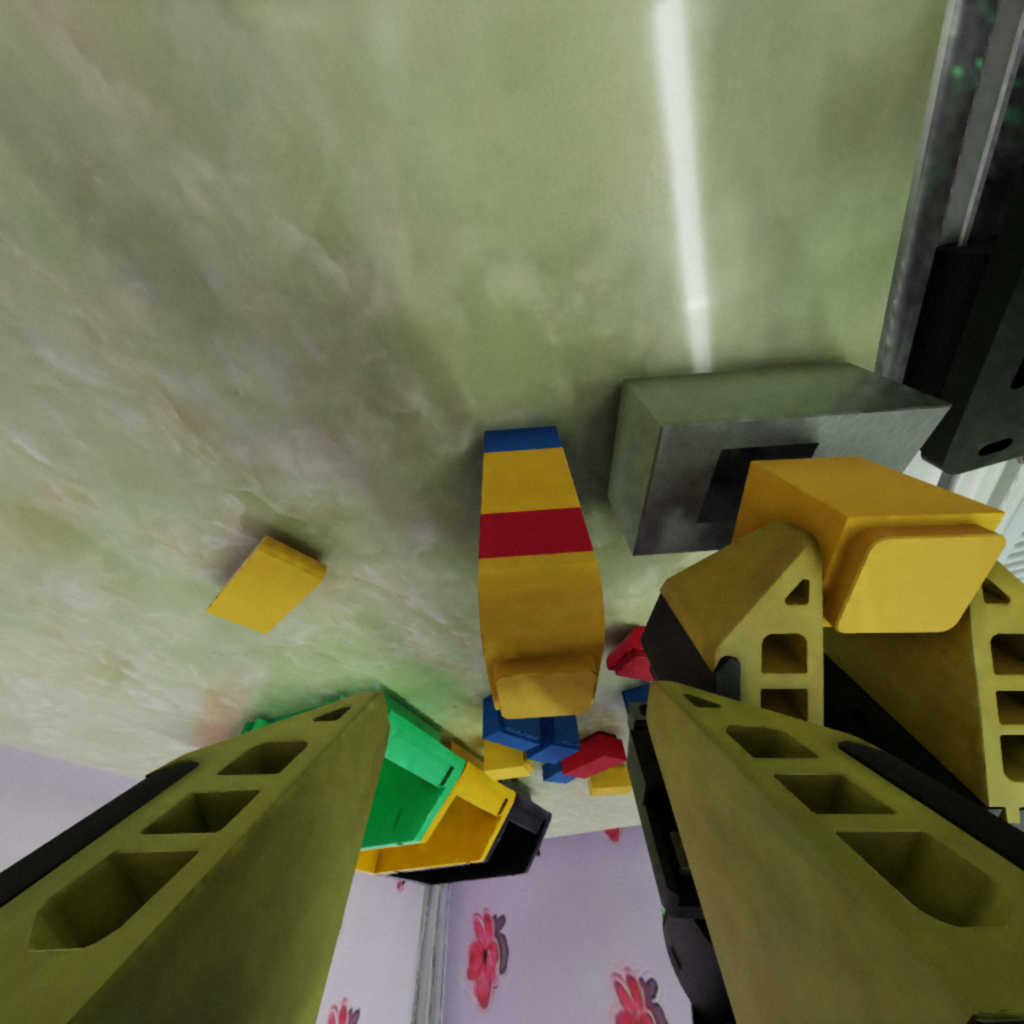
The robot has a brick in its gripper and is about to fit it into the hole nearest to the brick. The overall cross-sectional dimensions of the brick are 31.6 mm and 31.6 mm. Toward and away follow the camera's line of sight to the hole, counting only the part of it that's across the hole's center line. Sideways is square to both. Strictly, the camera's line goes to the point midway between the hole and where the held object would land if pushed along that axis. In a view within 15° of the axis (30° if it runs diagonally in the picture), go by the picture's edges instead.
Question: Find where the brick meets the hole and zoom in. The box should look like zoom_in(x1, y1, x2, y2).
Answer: zoom_in(630, 330, 1010, 710)
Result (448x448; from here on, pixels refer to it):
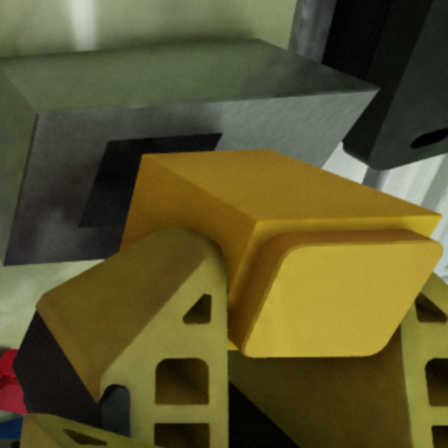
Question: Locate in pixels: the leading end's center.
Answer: (188, 206)
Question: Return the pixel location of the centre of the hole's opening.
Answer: (145, 184)
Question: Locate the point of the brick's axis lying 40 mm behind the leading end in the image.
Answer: (321, 294)
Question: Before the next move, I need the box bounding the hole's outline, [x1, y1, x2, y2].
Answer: [77, 132, 223, 227]
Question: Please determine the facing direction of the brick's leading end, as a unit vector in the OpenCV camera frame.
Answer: [0.05, -0.44, 0.90]
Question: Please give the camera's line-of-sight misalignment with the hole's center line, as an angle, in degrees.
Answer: 49 degrees
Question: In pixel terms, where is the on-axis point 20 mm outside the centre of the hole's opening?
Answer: (186, 226)
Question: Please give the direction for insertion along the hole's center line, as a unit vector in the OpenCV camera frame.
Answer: [-0.04, -0.63, 0.78]
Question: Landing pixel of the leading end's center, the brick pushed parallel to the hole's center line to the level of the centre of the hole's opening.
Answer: (160, 179)
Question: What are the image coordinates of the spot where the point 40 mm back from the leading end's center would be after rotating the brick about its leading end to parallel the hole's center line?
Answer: (313, 326)
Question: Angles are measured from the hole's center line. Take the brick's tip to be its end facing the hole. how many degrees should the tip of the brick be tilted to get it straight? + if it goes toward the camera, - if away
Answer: +12°
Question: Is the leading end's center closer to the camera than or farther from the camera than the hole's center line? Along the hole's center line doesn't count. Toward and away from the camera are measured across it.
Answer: farther
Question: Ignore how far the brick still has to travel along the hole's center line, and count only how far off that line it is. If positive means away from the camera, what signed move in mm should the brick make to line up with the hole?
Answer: -2 mm
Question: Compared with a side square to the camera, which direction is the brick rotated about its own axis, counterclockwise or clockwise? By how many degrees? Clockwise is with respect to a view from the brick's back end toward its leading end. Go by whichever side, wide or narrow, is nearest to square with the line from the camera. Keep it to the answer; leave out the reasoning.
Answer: counterclockwise, 34 degrees
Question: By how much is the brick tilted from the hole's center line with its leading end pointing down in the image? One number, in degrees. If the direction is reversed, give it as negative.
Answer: 7
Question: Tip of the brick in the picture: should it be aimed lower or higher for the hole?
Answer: higher
